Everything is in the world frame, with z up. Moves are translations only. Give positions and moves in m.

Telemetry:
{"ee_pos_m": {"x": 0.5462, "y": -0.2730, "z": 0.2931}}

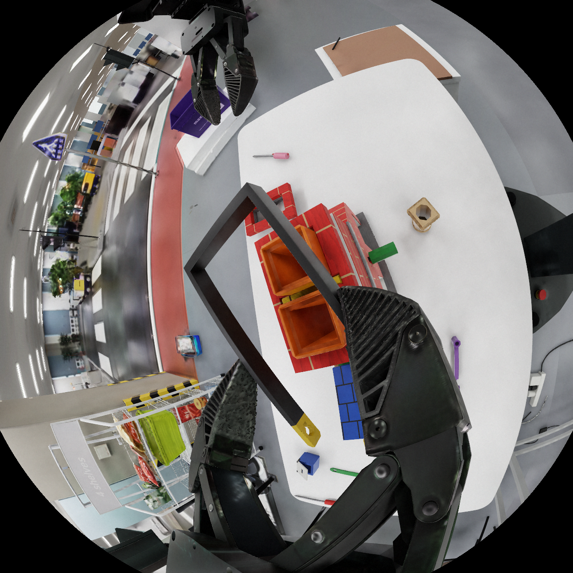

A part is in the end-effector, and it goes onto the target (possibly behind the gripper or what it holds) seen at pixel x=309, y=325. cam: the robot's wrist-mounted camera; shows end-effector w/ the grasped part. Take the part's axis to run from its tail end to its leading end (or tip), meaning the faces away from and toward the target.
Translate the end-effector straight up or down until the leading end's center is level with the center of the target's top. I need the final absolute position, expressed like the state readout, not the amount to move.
{"x": 0.5462, "y": -0.2730, "z": 0.2674}
